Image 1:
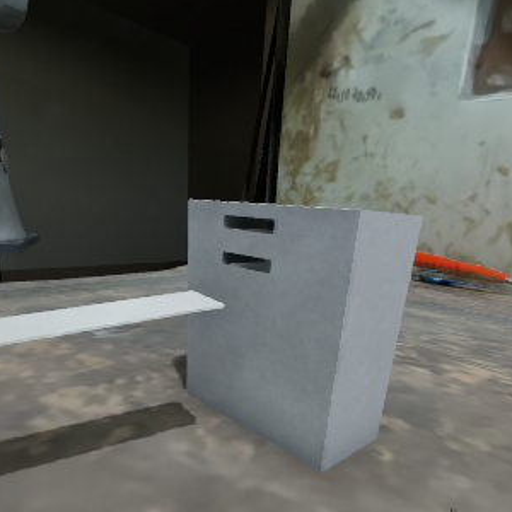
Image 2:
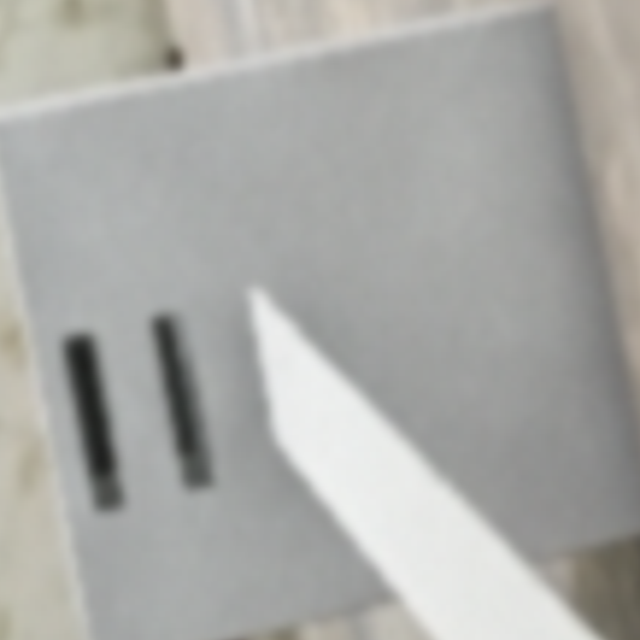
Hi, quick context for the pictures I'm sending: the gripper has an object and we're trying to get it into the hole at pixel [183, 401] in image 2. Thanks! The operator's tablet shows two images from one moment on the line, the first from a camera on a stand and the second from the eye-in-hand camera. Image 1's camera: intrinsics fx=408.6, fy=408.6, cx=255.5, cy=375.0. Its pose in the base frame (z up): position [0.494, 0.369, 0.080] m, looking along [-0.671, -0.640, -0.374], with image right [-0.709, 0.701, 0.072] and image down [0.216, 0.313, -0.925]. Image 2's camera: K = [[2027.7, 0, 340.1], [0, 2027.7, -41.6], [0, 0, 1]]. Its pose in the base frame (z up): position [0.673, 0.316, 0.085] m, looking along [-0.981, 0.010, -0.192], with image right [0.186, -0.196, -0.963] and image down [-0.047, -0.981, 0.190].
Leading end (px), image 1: (207, 298)
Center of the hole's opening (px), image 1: (245, 261)
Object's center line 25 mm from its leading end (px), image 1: (129, 311)
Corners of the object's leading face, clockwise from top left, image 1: (192, 290), (224, 303), (224, 307), (193, 293)
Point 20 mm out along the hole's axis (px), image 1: (199, 263)
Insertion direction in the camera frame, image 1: [0.71, -0.22, 0.67]
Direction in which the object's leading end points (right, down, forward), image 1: [0.82, -0.24, 0.51]
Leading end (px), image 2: (266, 364)
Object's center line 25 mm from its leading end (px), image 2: (324, 428)
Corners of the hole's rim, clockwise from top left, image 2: (150, 317), (182, 310), (216, 484), (185, 492)
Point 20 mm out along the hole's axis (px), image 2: (201, 427)
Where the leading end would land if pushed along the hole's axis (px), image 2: (244, 342)
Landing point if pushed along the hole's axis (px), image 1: (255, 293)
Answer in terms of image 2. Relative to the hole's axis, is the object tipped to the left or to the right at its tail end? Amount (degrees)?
7° right
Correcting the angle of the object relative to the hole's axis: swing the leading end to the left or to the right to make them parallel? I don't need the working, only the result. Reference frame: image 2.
Right
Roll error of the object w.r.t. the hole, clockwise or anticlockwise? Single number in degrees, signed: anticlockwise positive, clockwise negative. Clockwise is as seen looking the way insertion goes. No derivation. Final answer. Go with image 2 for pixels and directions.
0
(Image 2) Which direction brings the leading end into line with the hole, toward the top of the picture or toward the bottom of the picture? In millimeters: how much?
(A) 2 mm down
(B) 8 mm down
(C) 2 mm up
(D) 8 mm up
B
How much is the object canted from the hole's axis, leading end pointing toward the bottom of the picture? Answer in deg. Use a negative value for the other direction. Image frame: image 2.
-9
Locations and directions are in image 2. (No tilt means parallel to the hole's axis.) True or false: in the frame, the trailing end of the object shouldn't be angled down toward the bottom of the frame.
True
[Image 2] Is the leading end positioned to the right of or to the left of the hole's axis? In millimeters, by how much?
8 mm right
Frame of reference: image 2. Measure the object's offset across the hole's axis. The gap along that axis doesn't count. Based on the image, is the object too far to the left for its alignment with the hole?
No
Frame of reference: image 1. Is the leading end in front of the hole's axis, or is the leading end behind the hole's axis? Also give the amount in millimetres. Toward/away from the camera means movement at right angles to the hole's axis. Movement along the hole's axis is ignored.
4 mm in front
